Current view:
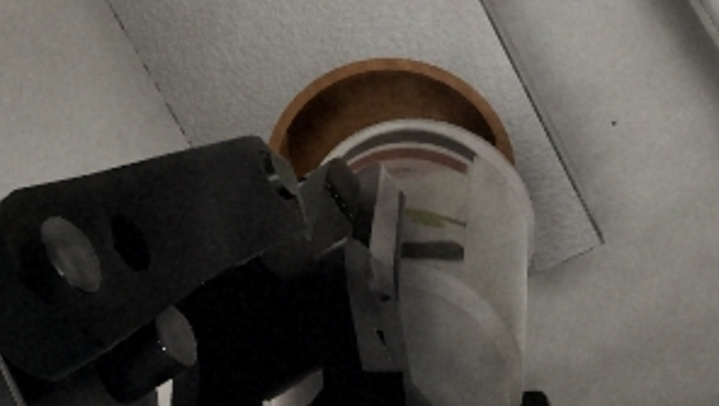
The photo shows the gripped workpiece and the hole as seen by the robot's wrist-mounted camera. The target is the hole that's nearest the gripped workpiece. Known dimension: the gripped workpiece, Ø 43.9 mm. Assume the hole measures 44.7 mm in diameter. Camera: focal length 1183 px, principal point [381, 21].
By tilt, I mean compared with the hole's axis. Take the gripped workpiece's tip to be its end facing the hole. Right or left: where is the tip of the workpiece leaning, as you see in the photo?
right
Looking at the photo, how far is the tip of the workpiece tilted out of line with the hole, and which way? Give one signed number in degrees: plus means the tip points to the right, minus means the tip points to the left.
5°
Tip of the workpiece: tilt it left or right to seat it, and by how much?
Left by 5°
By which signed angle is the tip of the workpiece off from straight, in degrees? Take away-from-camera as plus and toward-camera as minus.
-3°
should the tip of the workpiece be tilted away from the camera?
yes
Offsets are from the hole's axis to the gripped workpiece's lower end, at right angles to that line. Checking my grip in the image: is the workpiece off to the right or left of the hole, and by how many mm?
Right, 5.8 mm
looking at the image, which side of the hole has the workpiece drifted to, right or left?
right
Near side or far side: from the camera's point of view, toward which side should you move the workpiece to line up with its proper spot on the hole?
Near side
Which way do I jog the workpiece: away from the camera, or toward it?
toward
